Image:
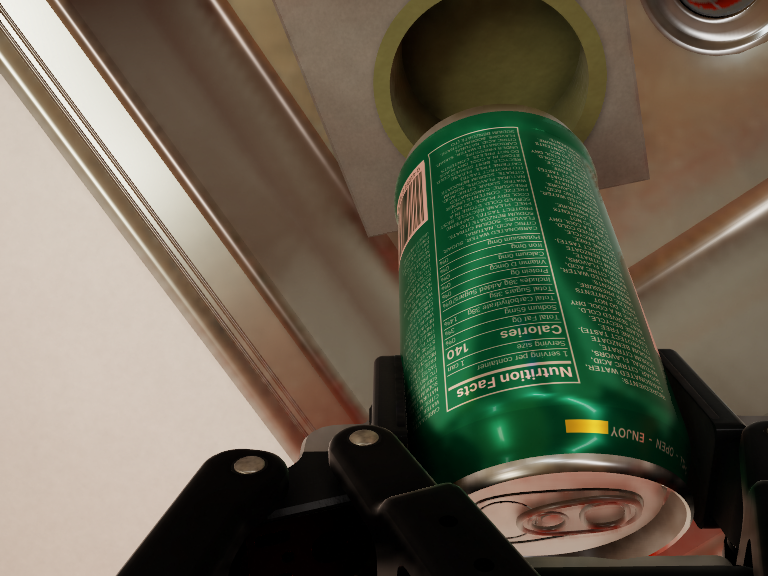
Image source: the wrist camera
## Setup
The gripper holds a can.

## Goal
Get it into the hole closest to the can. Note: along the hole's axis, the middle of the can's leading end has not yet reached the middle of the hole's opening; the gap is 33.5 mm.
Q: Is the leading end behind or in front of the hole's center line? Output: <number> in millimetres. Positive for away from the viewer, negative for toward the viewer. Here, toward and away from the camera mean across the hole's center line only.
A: 13

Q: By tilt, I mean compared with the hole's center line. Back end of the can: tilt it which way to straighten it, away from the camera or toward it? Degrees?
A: Toward the camera, 10.2°

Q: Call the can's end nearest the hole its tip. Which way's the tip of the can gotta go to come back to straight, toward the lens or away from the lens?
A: Away
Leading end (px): [491, 180]
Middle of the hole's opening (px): [487, 89]
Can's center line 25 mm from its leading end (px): [502, 243]
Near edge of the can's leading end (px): [498, 101]
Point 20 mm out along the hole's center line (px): [485, 118]
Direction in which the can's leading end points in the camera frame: [-0.01, -0.74, 0.67]
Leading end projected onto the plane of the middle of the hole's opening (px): [493, 127]
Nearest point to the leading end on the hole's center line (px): [484, 139]
